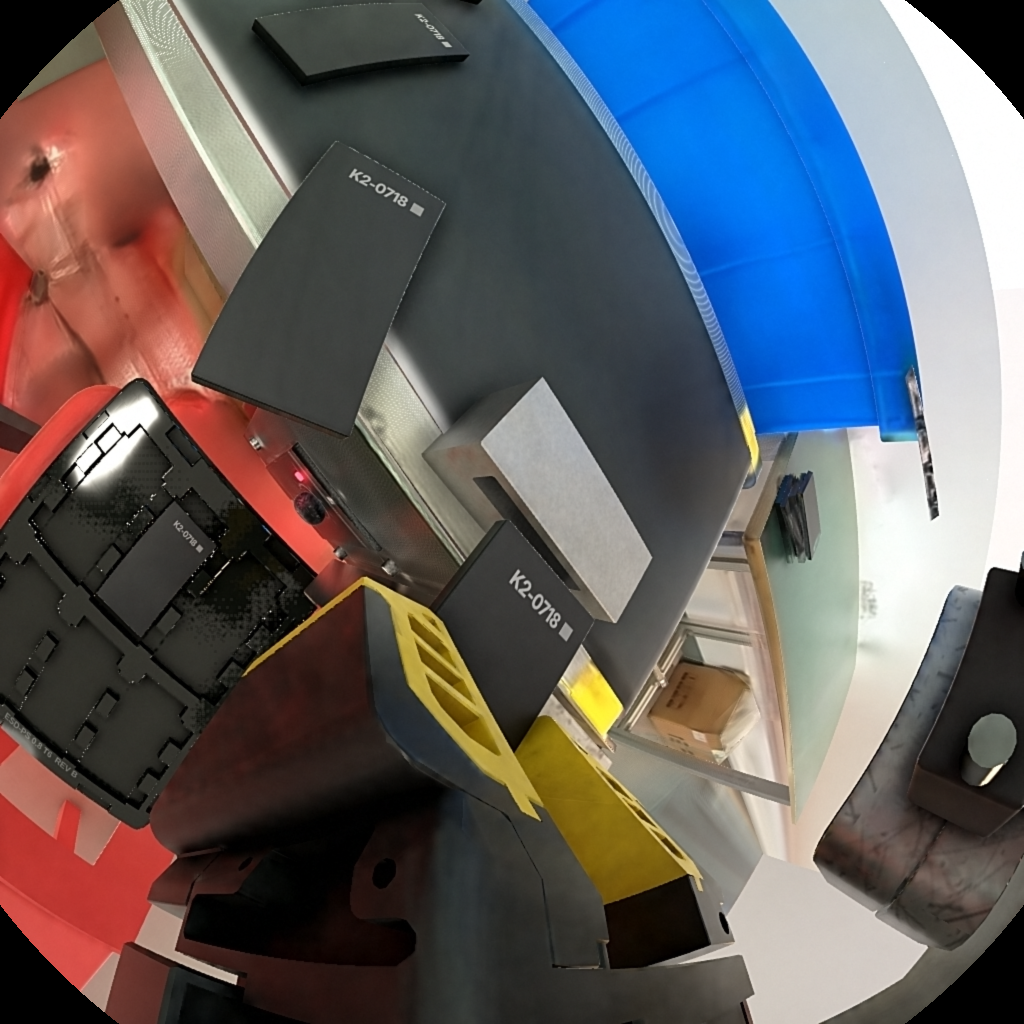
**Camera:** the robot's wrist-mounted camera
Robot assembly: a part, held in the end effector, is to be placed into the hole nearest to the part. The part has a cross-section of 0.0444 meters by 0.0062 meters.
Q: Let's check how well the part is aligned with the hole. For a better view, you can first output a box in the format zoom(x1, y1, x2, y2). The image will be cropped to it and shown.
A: zoom(460, 360, 830, 730)
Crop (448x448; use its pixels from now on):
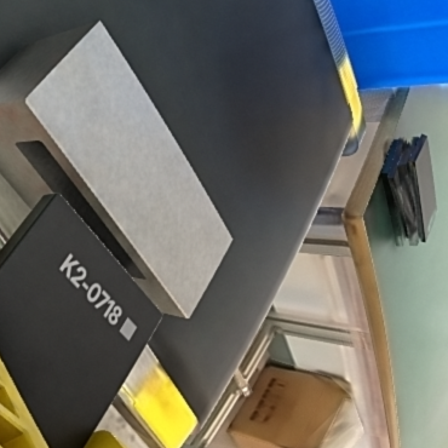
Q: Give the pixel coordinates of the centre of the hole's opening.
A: (84, 215)
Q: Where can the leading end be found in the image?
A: (108, 258)
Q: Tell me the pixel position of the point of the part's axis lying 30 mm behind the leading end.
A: (39, 360)
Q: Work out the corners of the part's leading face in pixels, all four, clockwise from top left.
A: (43, 193), (59, 190), (165, 314), (148, 313)
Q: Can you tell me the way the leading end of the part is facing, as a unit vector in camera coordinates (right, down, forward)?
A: [0.53, -0.69, 0.49]
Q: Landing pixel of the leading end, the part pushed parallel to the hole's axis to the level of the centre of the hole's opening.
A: (119, 240)
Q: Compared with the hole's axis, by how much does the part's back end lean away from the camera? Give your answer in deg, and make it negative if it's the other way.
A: -4
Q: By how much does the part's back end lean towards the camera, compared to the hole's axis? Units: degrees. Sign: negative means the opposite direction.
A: +4
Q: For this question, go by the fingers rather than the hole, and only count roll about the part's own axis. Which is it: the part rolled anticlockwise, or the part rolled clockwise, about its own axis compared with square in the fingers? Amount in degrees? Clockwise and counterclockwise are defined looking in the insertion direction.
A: Anticlockwise, 1°
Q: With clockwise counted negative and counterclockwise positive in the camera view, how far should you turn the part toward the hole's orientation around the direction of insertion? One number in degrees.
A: -6°
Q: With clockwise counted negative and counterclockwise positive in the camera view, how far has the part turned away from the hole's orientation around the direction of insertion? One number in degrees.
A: +6°
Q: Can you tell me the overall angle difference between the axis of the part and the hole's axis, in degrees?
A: 4°
